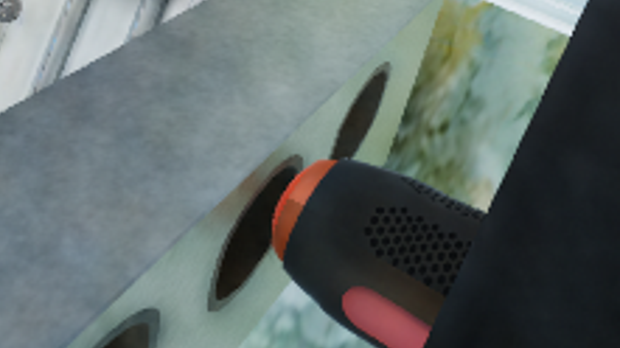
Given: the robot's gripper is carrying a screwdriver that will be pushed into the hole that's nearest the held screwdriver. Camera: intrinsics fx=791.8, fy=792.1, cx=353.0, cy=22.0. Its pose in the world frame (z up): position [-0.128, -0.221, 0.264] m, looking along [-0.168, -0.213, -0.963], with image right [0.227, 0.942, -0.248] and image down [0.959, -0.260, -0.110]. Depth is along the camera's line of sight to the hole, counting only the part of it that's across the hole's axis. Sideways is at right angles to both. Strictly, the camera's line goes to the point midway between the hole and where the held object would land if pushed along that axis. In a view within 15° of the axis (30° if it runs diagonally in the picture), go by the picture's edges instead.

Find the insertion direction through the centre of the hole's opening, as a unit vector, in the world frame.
[-0.64, -0.77, 0.00]
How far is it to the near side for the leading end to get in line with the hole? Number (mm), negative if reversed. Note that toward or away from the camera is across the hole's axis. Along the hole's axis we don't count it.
-14
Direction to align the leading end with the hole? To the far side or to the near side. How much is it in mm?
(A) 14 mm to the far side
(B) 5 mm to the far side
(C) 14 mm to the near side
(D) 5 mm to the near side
A
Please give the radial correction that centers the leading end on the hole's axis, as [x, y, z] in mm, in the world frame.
[9.2, -7.6, -11.2]
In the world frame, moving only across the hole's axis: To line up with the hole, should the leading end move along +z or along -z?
-z
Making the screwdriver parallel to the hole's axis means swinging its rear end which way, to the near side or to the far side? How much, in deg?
1° to the far side
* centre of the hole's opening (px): x=257, y=231
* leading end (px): x=287, y=197
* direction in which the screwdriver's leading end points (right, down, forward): [-0.86, -0.42, 0.28]
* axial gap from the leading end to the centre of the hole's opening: 5 mm
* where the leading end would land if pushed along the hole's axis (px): x=263, y=183
